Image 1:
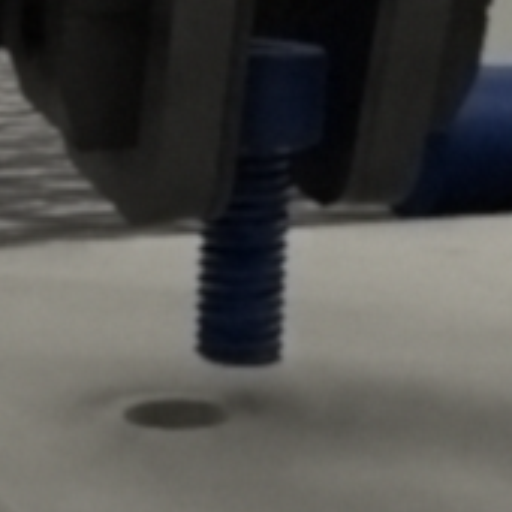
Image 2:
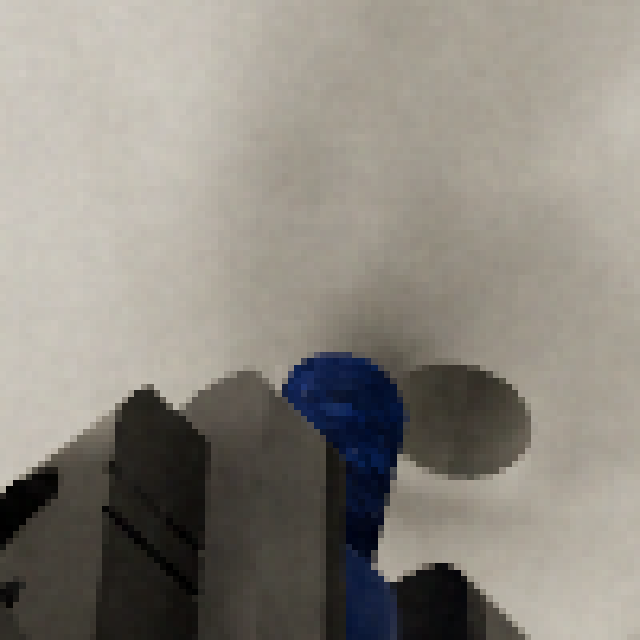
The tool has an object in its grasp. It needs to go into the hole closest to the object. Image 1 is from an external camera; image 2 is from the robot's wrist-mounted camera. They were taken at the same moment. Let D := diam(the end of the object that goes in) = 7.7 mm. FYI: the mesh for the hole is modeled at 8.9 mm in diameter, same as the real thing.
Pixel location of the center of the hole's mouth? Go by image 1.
(177, 412)
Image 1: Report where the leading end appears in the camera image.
(238, 356)
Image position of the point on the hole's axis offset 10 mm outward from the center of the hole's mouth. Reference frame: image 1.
(177, 294)
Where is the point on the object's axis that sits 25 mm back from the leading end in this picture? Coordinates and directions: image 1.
(252, 64)
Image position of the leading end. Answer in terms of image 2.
(344, 403)
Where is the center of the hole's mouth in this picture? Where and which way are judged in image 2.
(457, 423)
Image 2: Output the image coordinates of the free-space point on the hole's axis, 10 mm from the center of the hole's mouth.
(433, 530)
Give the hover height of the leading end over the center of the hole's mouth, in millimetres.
3.4 mm
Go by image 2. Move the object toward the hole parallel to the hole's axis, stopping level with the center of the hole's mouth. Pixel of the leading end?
(353, 367)
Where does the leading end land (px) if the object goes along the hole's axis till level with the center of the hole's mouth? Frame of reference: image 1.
(238, 395)
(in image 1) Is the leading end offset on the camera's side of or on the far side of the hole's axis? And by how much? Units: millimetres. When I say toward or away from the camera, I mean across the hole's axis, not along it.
Far side, 5.3 mm
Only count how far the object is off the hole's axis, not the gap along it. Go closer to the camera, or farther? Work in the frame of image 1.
Closer.
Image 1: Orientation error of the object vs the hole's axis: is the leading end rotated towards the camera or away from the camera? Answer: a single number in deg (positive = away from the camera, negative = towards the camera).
1
